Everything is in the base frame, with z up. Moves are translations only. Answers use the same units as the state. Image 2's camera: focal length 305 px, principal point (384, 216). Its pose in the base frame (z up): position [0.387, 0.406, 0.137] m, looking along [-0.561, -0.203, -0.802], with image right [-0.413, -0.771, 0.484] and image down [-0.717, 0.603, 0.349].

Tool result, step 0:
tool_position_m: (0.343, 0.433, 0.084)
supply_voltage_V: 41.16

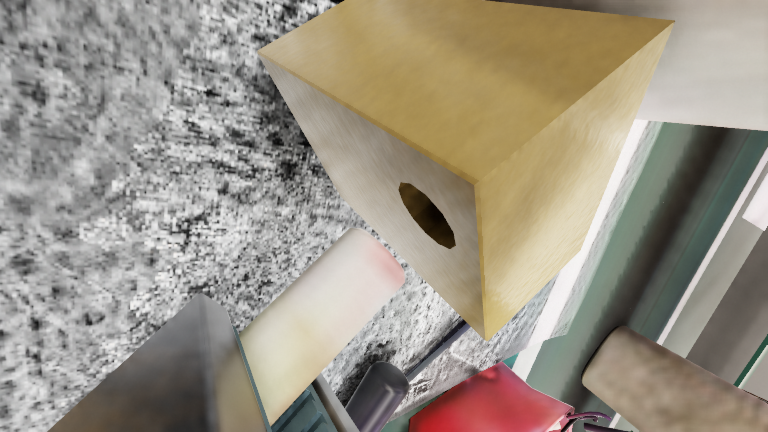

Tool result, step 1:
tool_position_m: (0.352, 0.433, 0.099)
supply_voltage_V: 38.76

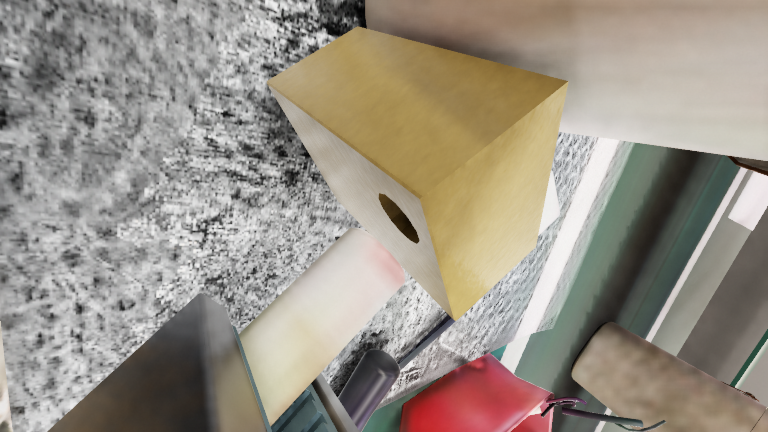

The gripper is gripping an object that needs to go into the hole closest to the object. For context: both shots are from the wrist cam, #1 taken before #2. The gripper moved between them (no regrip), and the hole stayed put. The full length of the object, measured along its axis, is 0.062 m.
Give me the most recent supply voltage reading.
38.76 V

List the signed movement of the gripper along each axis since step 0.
(0.009, 0.000, 0.015)
